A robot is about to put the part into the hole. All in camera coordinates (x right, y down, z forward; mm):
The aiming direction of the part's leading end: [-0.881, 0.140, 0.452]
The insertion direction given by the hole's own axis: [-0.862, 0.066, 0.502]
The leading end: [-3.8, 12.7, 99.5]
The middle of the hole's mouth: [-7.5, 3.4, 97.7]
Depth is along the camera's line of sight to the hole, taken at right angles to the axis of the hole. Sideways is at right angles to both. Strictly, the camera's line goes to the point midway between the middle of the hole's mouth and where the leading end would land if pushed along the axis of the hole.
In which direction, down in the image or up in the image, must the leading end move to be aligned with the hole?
Up
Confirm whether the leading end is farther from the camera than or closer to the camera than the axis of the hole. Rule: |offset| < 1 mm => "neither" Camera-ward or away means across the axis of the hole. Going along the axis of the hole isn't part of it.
Farther
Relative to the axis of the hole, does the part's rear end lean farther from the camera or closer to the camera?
Farther
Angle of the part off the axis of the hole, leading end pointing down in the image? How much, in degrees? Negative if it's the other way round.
4
